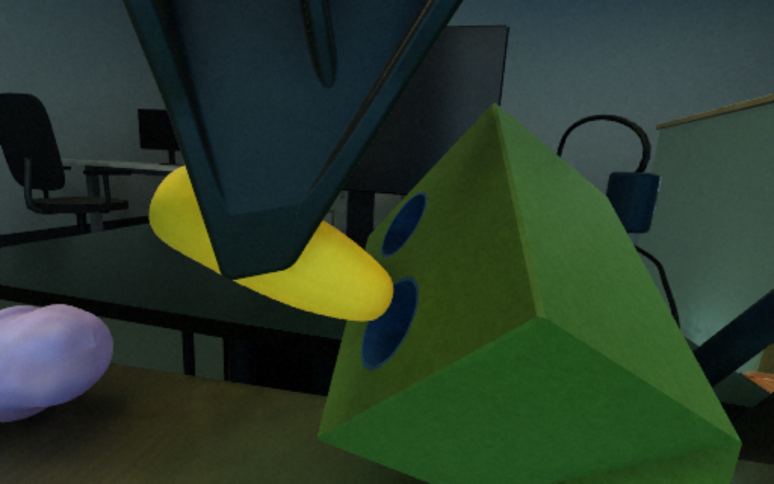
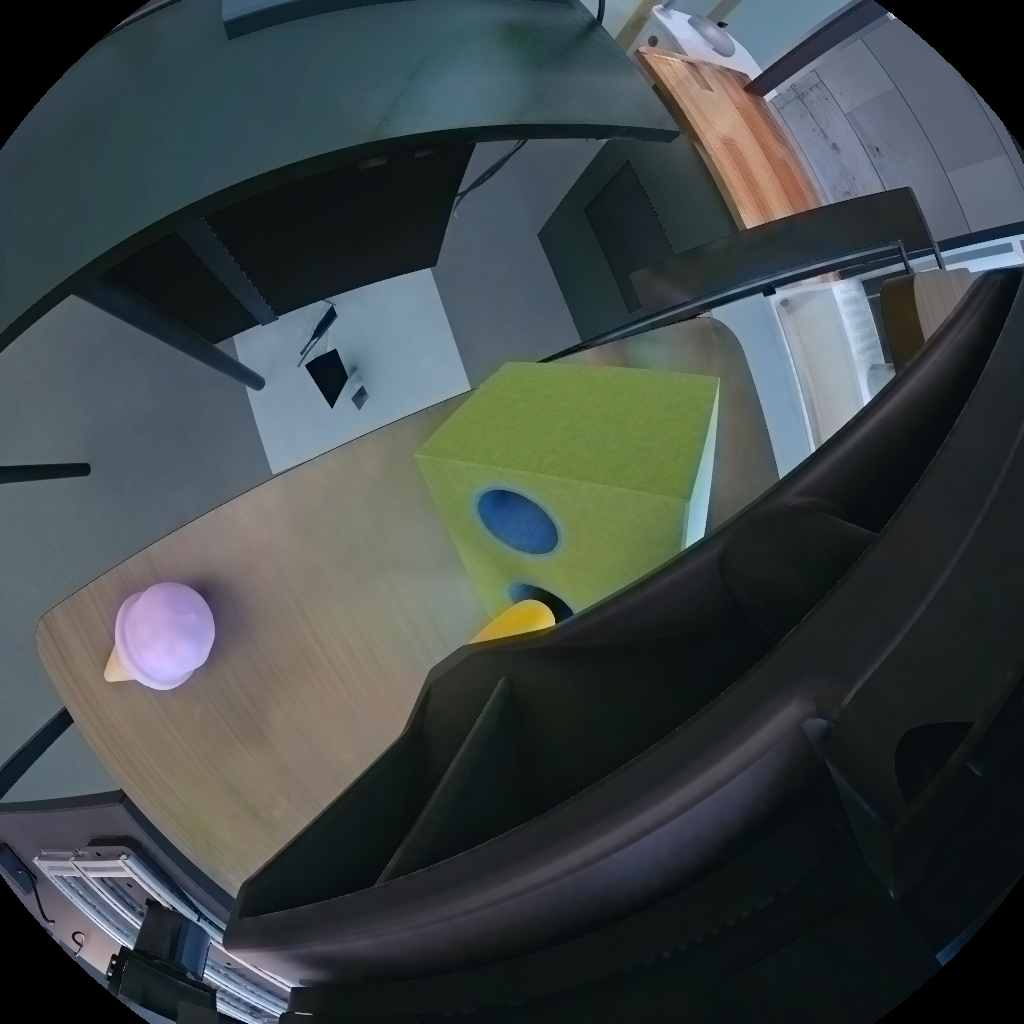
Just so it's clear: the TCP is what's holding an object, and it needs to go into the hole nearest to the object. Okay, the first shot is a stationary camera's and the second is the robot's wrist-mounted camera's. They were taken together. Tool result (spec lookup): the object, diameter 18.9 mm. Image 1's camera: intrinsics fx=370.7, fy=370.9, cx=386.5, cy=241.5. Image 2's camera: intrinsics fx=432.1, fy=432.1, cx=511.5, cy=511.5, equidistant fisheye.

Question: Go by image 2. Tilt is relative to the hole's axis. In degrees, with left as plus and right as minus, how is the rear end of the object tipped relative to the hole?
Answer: +7°

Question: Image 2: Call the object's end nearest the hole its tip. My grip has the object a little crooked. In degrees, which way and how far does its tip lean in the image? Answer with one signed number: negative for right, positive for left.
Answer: -7°

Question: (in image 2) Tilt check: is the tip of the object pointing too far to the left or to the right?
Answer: right

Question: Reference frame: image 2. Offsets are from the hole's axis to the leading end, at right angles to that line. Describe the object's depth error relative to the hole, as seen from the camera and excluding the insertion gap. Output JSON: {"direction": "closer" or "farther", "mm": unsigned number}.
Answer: {"direction": "closer", "mm": 3.5}

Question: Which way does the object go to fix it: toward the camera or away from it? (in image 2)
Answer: Away from the camera, 3.5 mm.

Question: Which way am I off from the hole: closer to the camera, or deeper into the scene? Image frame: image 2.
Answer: Closer to the camera.
